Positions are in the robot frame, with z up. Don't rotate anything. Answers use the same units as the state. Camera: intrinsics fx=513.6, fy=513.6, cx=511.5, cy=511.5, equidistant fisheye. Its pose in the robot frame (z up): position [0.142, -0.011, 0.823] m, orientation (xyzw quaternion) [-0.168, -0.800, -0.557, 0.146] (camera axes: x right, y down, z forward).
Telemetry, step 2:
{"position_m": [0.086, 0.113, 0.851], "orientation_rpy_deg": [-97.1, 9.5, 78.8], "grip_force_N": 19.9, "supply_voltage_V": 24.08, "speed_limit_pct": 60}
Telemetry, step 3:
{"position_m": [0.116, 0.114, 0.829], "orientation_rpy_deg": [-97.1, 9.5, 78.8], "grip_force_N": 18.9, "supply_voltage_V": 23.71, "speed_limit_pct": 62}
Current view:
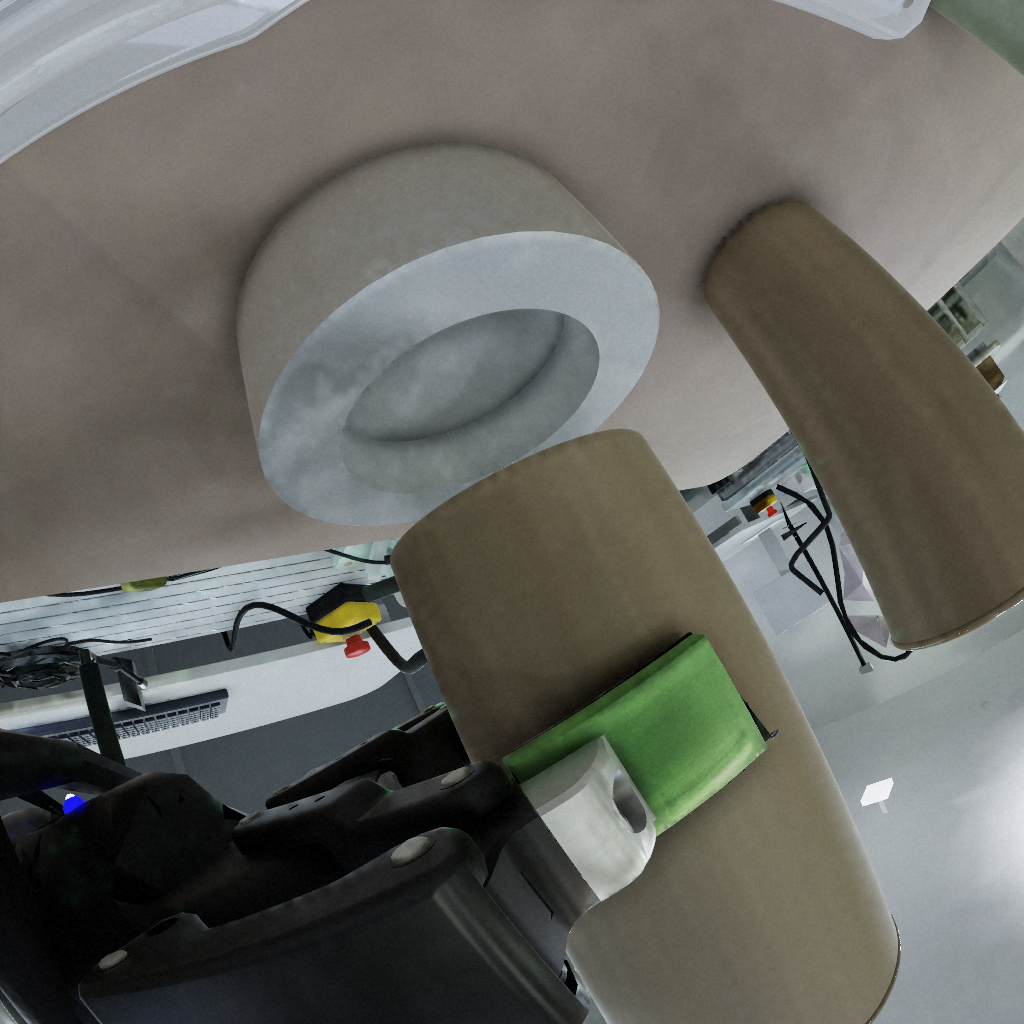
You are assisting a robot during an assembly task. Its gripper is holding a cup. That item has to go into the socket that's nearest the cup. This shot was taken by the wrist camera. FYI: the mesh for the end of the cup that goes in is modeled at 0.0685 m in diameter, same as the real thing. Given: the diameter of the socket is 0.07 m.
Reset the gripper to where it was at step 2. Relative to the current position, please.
[-0.030, -0.001, 0.022]
